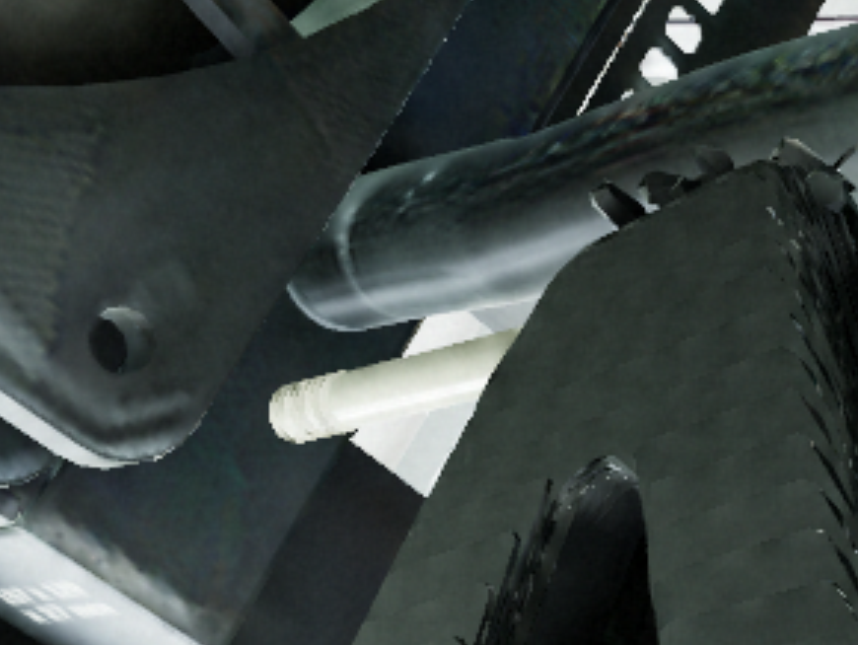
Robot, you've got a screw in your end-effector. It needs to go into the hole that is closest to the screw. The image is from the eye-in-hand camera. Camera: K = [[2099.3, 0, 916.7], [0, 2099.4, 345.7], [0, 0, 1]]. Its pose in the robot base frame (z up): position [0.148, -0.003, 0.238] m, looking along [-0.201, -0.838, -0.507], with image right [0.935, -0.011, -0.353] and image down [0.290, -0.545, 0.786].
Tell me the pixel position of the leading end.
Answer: (291, 414)

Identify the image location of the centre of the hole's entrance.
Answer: (122, 340)

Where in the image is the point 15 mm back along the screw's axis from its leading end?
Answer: (432, 379)

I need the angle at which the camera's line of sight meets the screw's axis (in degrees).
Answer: 30°

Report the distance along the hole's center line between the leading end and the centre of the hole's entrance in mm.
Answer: 14.4 mm

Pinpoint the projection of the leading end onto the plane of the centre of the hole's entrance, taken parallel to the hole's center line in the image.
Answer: (180, 440)

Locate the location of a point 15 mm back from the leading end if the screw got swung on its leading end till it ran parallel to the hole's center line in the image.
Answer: (428, 382)

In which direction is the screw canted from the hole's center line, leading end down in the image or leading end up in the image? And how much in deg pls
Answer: 0°

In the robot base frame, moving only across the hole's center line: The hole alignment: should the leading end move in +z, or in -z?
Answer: -z

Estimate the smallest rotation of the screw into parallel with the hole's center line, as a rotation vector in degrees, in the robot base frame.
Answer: [1, -1, 0]

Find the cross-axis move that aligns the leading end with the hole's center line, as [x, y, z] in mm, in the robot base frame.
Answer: [-4.3, 5.0, -3.0]

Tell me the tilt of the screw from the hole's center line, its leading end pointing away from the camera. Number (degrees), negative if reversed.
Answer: -1

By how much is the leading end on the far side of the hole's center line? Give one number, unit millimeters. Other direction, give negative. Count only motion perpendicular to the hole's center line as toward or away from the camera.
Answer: 1.7

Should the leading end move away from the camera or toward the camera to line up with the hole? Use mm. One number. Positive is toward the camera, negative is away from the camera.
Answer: 1.7

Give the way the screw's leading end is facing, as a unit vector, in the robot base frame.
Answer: [-0.76, -0.65, 0.02]
